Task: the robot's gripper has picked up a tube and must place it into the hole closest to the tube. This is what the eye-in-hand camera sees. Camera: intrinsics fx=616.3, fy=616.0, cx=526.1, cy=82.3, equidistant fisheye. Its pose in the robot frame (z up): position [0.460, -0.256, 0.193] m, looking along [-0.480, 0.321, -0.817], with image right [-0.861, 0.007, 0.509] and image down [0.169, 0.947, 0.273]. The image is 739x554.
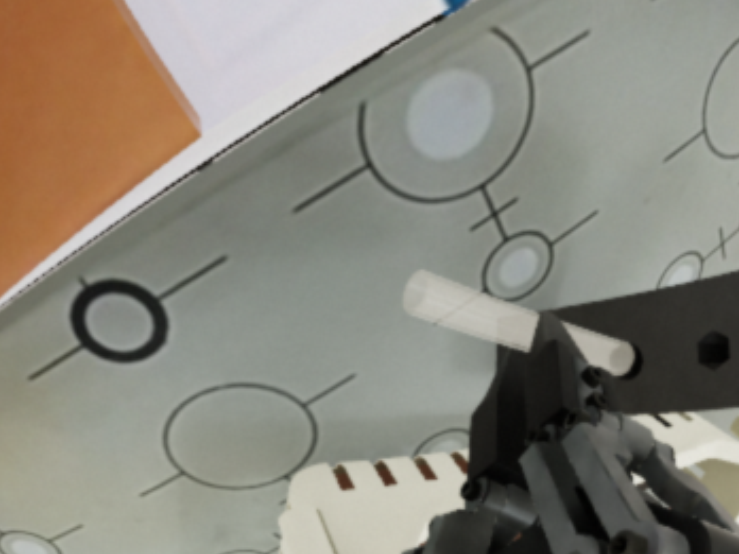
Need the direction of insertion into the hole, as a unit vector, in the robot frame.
[-0.85, 0.52, 0.00]
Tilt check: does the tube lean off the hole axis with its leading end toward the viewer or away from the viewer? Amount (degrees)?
0.3° toward
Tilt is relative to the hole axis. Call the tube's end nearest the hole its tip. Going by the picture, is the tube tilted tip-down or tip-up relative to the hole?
tip-down
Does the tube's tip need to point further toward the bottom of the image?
No
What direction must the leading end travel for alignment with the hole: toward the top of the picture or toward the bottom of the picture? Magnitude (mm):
0.9 mm down
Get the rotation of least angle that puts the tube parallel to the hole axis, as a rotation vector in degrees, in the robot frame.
[-2, -4, 7]
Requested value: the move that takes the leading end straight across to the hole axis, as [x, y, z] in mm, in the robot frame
[-0.1, -0.2, 2.1]
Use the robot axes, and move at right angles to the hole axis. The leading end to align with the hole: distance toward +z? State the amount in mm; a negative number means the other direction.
+2.1
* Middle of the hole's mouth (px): (627, 361)
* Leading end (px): (619, 358)
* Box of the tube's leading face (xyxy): [606, 341, 634, 375]
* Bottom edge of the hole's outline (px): (625, 380)
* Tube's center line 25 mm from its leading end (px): (573, 345)
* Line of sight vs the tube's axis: 40.4°
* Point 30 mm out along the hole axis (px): (569, 357)
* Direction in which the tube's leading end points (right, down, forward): [0.72, 0.48, 0.51]
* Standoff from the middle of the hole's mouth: 2.0 mm
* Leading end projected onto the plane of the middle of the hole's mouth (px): (623, 358)
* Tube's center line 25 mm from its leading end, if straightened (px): (571, 355)
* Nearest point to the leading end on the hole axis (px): (623, 361)
